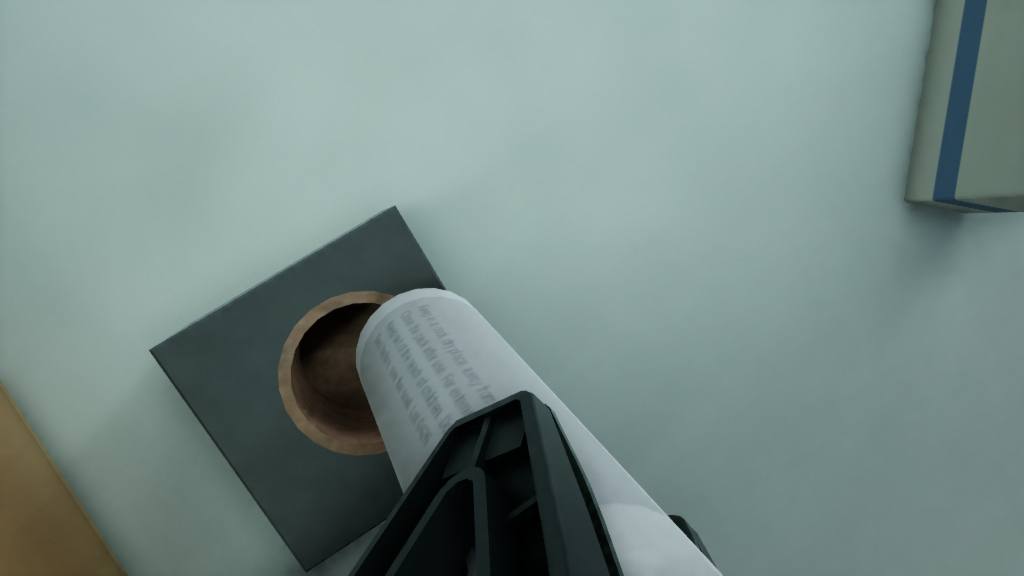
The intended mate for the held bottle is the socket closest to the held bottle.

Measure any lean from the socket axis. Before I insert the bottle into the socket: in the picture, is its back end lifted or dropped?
Dropped
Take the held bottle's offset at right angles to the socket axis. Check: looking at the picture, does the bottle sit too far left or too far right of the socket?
Too far right
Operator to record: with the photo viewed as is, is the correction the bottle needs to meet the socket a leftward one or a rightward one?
Leftward
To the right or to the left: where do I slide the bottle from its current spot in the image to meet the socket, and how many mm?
To the left, 11 mm
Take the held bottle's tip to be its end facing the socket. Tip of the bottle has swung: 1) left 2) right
1
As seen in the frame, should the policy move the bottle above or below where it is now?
Below
